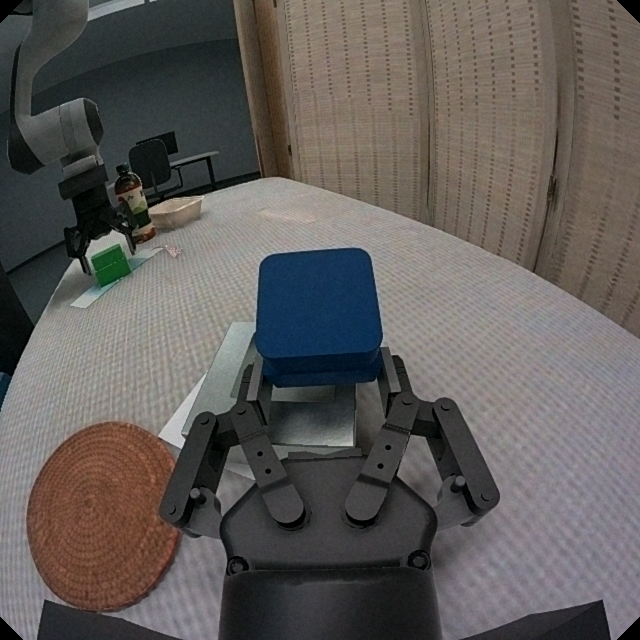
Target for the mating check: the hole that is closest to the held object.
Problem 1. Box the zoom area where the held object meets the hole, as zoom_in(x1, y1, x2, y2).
zoom_in(200, 190, 570, 560)
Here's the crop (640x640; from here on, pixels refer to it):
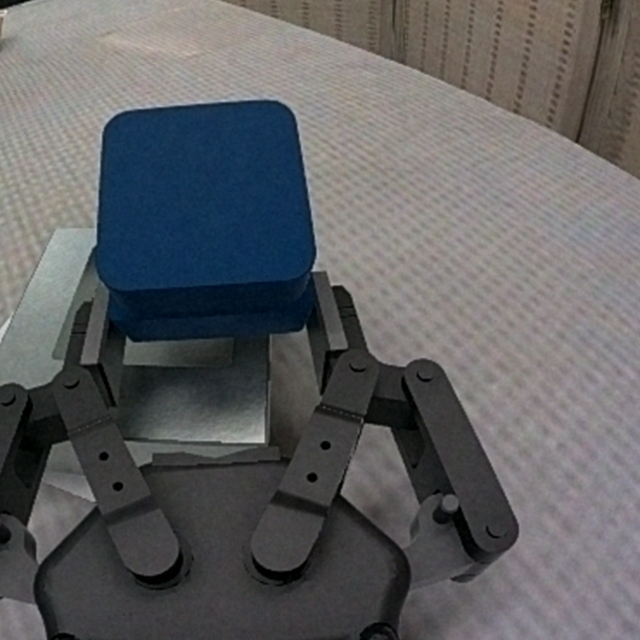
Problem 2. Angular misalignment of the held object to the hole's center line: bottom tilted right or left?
Right
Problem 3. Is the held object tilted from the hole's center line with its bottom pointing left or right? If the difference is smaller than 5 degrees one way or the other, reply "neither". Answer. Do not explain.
neither
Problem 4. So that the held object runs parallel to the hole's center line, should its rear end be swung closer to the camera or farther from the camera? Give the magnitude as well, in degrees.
28 degrees farther
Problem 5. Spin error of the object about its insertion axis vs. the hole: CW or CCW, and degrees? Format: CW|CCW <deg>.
CCW 6
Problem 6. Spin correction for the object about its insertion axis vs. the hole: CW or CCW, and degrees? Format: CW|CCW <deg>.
CW 6
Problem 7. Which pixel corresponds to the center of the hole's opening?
[152, 297]
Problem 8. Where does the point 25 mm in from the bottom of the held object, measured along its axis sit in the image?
[207, 228]
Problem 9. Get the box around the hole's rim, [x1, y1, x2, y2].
[49, 242, 240, 367]
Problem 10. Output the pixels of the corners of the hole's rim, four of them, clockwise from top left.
[93, 244], [240, 242], [231, 367], [49, 359]
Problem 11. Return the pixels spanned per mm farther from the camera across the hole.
1.7
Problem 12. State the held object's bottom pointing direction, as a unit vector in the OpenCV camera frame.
[0.06, 0.42, 0.91]
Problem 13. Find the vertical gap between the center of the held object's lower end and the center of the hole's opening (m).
0.018
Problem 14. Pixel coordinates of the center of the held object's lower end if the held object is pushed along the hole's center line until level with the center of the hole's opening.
[215, 290]
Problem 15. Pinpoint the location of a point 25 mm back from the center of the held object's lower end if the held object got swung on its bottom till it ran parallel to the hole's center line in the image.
[205, 201]
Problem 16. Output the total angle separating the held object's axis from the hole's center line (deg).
28
